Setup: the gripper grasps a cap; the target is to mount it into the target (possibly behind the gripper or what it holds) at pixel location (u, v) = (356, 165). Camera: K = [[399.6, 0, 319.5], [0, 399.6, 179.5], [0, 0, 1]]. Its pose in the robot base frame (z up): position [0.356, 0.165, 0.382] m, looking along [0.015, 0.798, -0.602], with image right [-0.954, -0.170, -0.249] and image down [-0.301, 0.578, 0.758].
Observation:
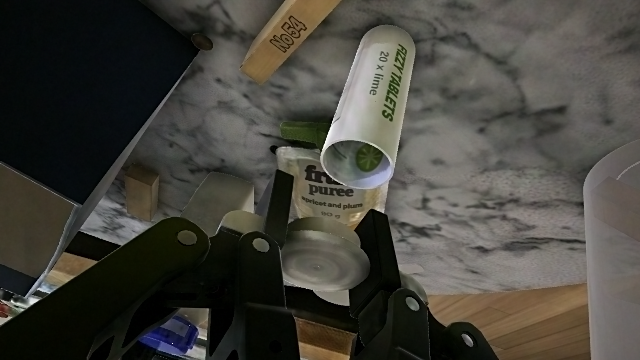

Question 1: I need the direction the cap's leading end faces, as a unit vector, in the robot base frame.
[0.09, 0.07, -0.99]
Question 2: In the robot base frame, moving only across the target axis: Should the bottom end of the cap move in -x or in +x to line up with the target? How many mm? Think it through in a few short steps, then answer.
Move right ≈ 5.1 mm, along [-1.00, -0.06, 0.00]
Move away from the camera ≈ -2.5 mm, along [-0.06, 1.00, 0.00]
x: 5.1 × -1.0 + -2.5 × -0.06 = -4.9 mm
So: -x, 4.9 mm
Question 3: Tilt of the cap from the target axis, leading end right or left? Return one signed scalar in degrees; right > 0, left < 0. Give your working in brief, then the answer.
Leading end at (321, 240)
10 mm back along its center line: (317, 265)
If it were straight, that would be at (314, 265)
The difference has a component of 2.9 px right
At about 2.99 px/mm, that's 2.9 / 2.99 = 1.0 mm
Its rear end leans asin(1.0 / 10) = 6° that way, so its leading end points left
So: -6
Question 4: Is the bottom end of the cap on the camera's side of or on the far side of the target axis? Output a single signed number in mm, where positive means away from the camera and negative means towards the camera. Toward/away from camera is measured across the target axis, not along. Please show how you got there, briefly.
Leading end at (321, 240), target at (356, 165)
Gap along the axis ≈ 35.5 mm
Pushed straight in, it lands at (343, 165)
Its miss has a component of 4.0 px away from the camera
Scale that way ≈ 1.61 px/mm
Offset = 4.0 / 1.61 = 2.5 mm
So: 2.5
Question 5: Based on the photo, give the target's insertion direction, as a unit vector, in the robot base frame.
[0.00, 0.00, -1.00]
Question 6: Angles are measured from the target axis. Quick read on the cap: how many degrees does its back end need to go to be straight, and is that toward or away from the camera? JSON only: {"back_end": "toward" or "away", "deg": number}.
{"back_end": "away", "deg": 4}
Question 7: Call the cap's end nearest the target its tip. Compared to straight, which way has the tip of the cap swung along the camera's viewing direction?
Away from the camera
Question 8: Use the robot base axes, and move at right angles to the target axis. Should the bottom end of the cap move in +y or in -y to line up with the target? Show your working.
Move right ≈ 5.1 mm, along [-1.00, -0.06, 0.00]
Move away from the camera ≈ -2.5 mm, along [-0.06, 1.00, 0.00]
y: 5.1 × -0.06 + -2.5 × 1.0 = -2.8 mm
So: -y
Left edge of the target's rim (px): (322, 156)
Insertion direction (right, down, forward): [0.25, -0.76, 0.60]
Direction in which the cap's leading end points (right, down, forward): [0.15, -0.74, 0.65]
